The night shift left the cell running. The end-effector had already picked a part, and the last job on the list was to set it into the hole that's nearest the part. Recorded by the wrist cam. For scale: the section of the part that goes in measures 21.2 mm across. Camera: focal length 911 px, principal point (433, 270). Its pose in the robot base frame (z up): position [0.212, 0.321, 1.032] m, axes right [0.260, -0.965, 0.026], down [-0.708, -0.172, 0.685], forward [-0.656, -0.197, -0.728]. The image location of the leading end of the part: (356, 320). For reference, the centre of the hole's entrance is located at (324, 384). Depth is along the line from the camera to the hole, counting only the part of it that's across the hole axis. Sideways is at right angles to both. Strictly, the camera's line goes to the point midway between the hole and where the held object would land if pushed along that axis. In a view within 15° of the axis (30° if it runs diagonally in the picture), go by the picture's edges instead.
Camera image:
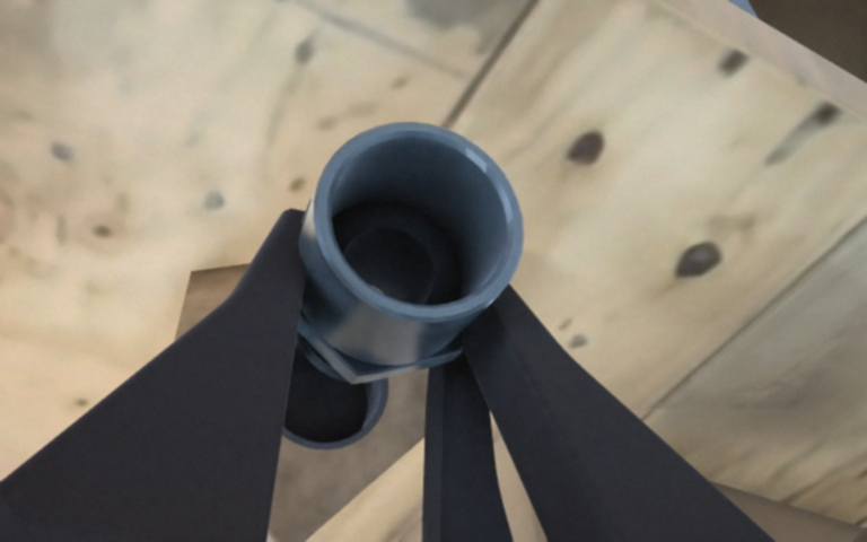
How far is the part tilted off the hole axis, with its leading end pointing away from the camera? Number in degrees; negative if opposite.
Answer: 0.9
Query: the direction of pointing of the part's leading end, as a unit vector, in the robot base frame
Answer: [-0.90, 0.02, -0.43]
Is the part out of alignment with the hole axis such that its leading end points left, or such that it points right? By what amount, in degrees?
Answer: Left, 1.3°
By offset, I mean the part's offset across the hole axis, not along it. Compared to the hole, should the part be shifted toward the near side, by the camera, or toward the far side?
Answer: Toward the near side, 2 mm.
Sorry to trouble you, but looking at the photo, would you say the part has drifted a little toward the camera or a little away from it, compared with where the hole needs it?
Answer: away
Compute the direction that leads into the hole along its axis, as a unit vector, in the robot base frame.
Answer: [-0.91, 0.00, -0.41]
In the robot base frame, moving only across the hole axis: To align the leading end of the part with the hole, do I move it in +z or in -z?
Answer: +z
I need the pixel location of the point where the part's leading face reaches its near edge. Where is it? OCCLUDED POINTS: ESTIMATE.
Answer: (325, 375)
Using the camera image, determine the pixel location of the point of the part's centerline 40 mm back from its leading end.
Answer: (418, 224)
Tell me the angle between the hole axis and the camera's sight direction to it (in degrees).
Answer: 16.4°
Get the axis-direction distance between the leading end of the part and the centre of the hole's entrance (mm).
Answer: 33 mm
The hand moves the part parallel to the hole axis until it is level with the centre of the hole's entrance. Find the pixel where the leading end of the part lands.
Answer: (326, 374)
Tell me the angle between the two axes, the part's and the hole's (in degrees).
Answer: 1.6°
